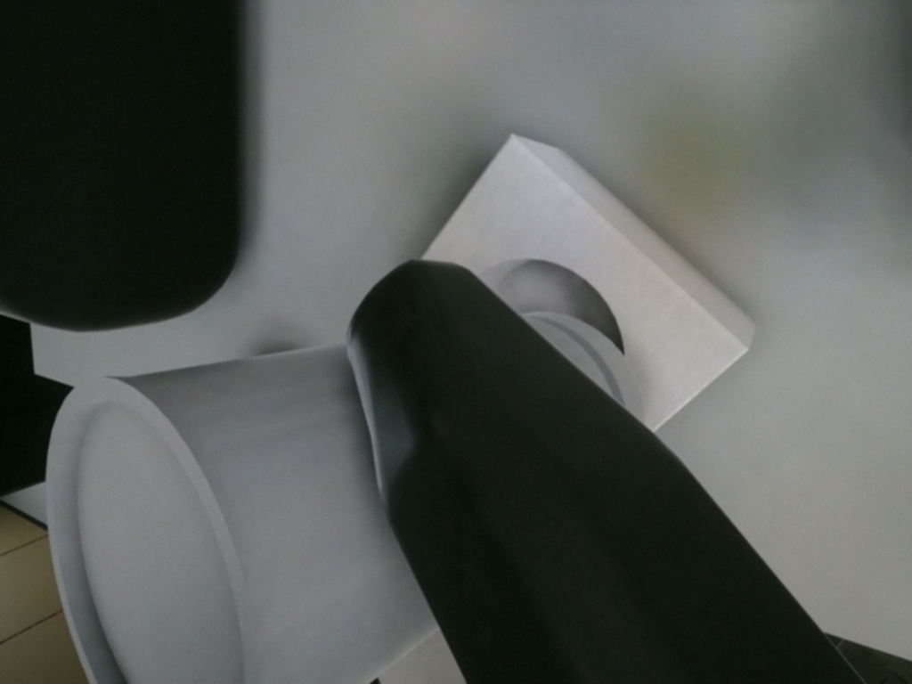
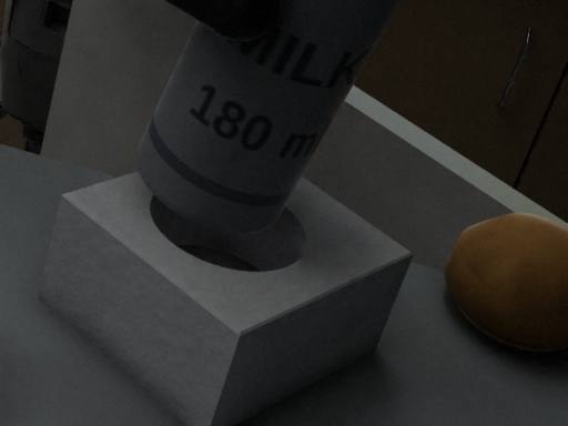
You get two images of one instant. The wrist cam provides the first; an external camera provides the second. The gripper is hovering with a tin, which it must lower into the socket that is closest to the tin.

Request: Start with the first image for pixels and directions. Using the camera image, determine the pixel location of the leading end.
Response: (552, 408)

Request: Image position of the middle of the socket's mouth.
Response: (527, 355)

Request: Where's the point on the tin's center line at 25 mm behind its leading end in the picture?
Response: (495, 433)

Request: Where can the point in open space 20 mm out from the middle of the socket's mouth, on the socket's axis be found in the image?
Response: (494, 372)

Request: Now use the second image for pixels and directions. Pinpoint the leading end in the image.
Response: (207, 184)

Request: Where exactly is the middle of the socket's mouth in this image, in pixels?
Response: (229, 222)

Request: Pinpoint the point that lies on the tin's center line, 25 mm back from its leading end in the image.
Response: (240, 119)

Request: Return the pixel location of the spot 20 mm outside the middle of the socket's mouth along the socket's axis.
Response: (246, 166)

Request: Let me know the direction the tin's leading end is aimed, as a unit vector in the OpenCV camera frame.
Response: [-0.42, 0.75, 0.51]

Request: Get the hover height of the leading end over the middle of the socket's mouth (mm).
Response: 4.4 mm

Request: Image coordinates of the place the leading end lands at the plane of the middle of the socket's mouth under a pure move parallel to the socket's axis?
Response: (204, 196)

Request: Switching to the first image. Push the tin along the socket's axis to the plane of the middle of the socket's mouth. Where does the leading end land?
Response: (558, 404)

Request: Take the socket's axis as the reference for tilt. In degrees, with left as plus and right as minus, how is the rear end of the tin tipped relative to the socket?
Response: +9°

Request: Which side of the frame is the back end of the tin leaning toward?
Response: Left

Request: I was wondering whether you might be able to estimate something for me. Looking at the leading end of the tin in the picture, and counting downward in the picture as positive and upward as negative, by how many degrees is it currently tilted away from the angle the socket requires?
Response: +2°

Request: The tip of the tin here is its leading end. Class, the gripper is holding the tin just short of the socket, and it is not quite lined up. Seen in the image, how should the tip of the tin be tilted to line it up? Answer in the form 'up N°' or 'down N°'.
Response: up 2°

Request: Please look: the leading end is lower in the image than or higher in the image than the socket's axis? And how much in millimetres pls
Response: lower, 11.5 mm

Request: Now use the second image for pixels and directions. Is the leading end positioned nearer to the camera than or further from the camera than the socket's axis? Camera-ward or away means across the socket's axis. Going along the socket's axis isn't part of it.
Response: further

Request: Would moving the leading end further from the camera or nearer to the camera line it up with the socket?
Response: nearer
